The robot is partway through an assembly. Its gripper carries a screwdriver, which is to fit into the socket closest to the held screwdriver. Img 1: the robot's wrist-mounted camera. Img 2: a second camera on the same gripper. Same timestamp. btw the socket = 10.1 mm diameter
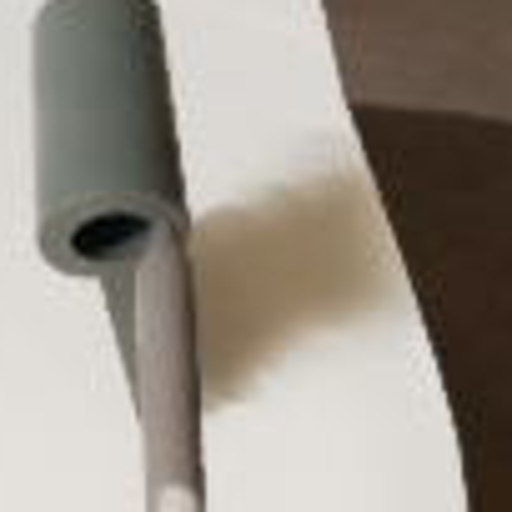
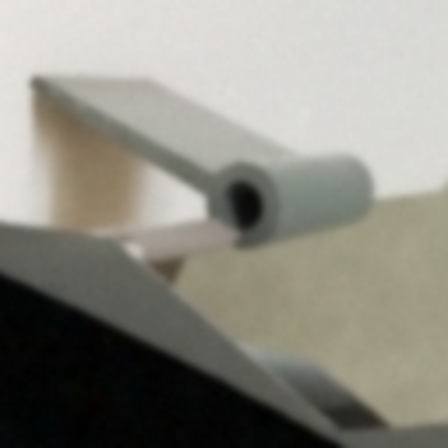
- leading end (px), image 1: (163, 224)
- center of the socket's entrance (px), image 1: (113, 238)
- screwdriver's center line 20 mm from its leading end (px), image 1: (168, 350)
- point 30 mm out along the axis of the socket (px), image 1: (133, 434)
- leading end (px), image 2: (236, 234)
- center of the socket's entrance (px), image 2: (241, 205)
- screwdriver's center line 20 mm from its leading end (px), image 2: (185, 240)
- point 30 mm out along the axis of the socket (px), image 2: (158, 218)
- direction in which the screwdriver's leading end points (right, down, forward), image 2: [0.59, 0.05, 0.81]
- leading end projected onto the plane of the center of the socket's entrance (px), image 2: (236, 234)
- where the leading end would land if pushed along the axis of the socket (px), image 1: (163, 224)
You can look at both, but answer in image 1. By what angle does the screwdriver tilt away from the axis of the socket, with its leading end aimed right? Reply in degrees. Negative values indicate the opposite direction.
3
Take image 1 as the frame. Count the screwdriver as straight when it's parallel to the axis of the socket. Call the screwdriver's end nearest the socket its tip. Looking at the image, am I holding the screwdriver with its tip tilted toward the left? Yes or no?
No
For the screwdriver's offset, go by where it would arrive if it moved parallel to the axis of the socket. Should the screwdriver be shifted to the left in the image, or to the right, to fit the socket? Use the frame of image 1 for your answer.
It should be shifted to the left.
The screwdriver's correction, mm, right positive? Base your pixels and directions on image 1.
-5.9 mm
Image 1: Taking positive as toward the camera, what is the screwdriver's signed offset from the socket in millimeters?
+1.6 mm
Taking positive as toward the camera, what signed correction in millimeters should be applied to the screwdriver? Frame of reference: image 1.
-1.6 mm
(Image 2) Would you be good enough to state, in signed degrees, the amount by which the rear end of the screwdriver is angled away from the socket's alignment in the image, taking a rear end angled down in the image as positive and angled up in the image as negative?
-3°
